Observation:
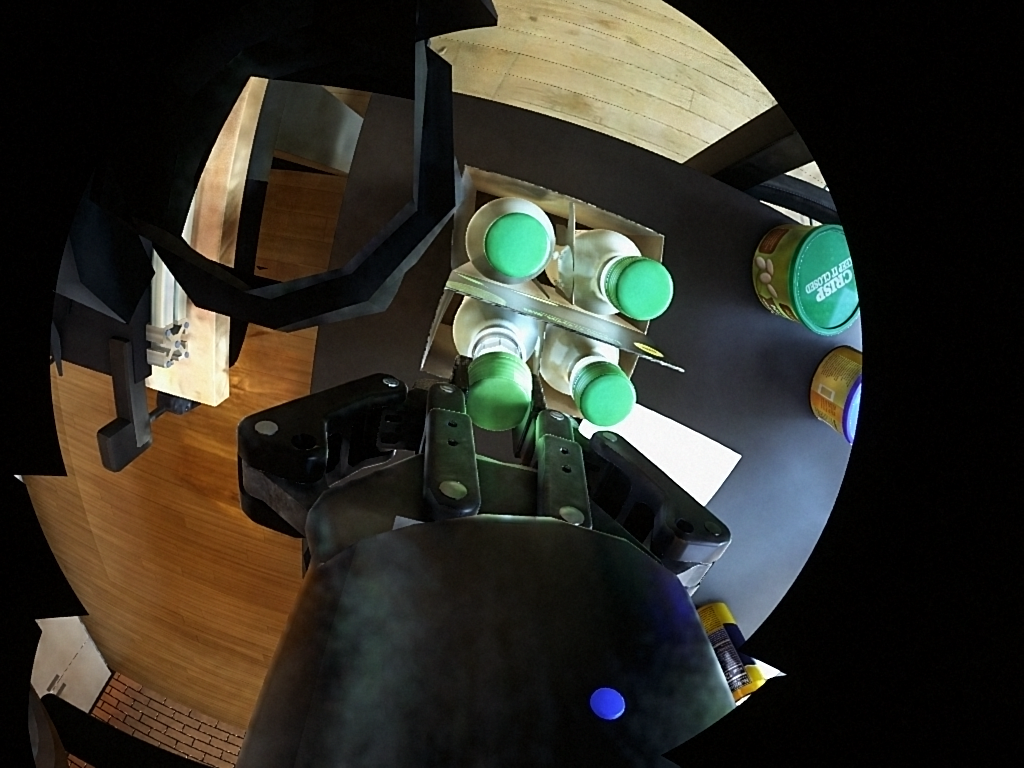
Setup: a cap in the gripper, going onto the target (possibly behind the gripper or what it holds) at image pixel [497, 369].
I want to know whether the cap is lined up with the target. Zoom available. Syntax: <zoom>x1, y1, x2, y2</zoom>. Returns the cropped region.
<zoom>430, 310, 550, 430</zoom>
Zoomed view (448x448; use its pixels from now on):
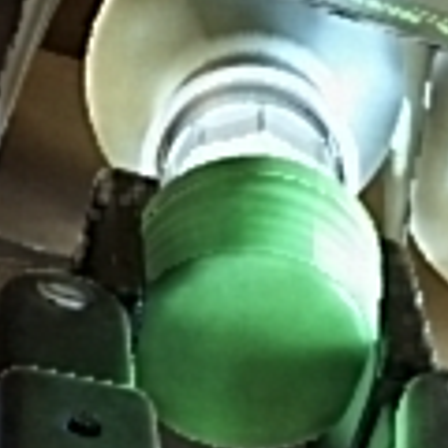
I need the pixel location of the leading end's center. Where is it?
[255, 258]
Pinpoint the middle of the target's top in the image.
[250, 222]
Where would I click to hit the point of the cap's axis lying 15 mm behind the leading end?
[248, 344]
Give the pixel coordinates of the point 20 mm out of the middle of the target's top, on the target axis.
[253, 285]
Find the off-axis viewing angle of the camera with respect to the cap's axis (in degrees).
34°
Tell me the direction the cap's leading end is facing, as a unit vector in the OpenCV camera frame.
[0.02, -0.57, 0.82]
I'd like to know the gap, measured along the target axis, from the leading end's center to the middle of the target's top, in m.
0.0078 m
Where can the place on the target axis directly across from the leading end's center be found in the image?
[251, 245]
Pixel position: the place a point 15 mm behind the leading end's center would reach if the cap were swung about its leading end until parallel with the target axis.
[257, 309]
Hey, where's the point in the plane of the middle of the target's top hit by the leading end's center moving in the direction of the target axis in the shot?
[254, 235]
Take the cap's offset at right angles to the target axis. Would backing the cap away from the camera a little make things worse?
Yes
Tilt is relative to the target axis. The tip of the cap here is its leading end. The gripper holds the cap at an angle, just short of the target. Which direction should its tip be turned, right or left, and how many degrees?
Left, 4 degrees
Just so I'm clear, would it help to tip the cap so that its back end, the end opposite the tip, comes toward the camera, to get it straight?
Yes
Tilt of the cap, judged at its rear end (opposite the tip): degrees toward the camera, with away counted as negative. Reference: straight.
-15°
